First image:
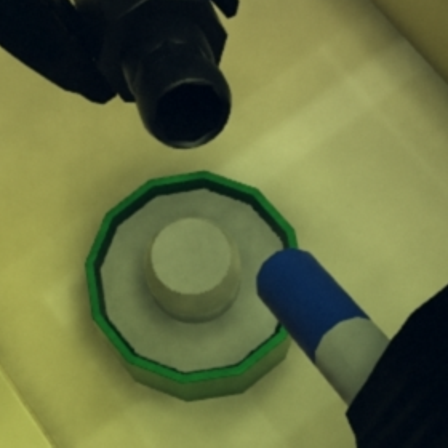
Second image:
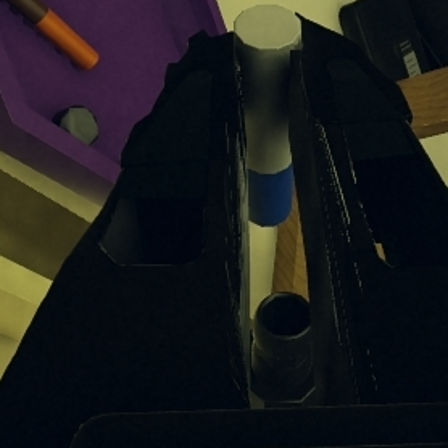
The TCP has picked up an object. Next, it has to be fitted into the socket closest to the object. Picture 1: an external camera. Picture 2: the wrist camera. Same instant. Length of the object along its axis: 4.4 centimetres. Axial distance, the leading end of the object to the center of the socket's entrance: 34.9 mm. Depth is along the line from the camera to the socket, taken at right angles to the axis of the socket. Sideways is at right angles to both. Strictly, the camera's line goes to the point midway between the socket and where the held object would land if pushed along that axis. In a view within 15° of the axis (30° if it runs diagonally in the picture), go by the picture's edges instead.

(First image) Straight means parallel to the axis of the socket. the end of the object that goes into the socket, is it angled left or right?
left

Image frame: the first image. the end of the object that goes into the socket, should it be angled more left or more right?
right

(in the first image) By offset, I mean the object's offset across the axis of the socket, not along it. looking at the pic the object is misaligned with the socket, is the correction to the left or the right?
to the left

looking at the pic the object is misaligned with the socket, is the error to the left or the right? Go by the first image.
to the right

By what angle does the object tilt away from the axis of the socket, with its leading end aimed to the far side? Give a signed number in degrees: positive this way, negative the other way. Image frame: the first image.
1

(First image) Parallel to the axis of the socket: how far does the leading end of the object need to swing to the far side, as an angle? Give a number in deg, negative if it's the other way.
-1

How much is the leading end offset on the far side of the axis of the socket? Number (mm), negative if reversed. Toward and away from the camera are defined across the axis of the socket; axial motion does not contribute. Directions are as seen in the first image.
4.2

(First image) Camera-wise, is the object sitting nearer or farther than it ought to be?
farther

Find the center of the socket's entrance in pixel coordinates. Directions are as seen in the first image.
(189, 114)

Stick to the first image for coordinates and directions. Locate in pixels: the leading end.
(283, 273)

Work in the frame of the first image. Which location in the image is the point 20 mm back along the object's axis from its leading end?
(360, 363)

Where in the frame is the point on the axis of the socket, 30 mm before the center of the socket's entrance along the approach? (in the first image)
(243, 237)

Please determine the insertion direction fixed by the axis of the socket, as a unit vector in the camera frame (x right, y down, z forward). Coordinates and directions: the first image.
[-0.15, -0.53, 0.84]

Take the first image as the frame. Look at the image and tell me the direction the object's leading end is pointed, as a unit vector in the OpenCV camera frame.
[-0.32, -0.43, 0.85]

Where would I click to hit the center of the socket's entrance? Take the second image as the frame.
(285, 314)

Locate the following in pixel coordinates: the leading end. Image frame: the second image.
(267, 208)

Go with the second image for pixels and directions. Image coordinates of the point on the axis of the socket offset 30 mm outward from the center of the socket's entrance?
(291, 219)

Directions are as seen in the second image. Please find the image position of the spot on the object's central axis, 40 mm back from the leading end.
(267, 47)

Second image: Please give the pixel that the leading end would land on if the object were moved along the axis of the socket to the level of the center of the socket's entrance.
(263, 322)

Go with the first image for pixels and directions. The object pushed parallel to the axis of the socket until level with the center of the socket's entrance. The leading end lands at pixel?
(216, 128)

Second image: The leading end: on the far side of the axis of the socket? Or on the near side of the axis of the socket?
near side
